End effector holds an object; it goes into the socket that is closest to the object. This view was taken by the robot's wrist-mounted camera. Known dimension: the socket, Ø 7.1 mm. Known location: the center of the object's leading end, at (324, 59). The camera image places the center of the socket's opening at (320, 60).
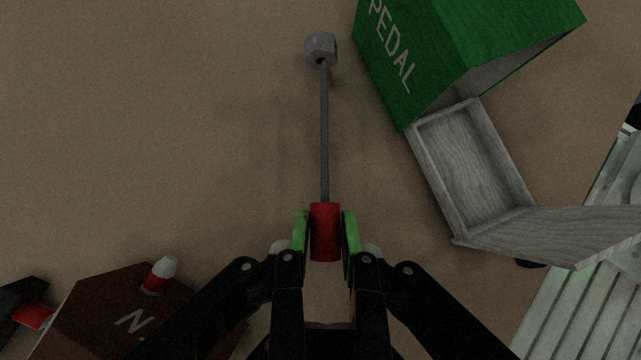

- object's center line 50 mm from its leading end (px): (324, 123)
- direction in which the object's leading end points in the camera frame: [0.00, -0.99, 0.15]
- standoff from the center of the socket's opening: 3.0 mm
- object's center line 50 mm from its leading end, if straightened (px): (324, 123)
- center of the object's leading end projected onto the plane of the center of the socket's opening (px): (323, 56)
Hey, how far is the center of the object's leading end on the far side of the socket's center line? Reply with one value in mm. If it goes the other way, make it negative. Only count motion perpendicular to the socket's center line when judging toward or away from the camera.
-5.3
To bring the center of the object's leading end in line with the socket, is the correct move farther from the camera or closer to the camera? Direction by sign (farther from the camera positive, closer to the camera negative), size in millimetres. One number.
5.3
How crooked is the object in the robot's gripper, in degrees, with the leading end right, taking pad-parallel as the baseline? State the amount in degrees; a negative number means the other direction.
-2
